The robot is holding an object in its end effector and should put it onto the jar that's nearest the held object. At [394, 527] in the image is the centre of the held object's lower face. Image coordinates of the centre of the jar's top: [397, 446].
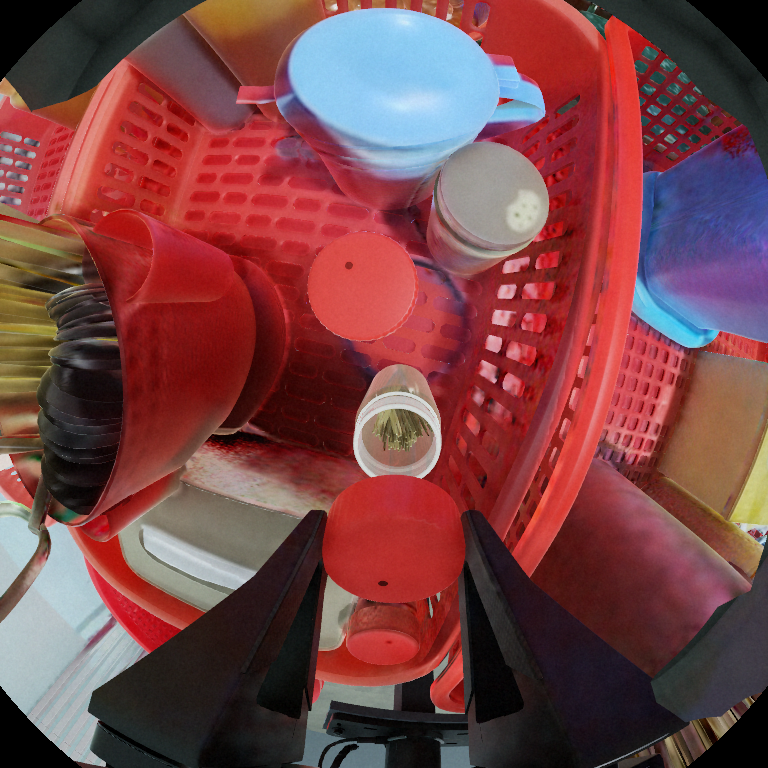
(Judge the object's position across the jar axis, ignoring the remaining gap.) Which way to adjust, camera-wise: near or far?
Near.
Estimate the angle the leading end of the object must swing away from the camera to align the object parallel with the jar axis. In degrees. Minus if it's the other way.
9
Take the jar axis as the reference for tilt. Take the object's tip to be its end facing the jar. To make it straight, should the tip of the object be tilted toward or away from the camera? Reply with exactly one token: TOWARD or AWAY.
AWAY
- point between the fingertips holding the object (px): [394, 523]
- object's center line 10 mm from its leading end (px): [393, 550]
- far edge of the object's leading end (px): [391, 568]
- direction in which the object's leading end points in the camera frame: [0.04, -0.34, 0.94]
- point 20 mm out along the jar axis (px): [395, 468]
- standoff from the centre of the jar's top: 32 mm
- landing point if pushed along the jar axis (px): [396, 482]
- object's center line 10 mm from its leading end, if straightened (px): [393, 546]
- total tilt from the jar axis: 9°
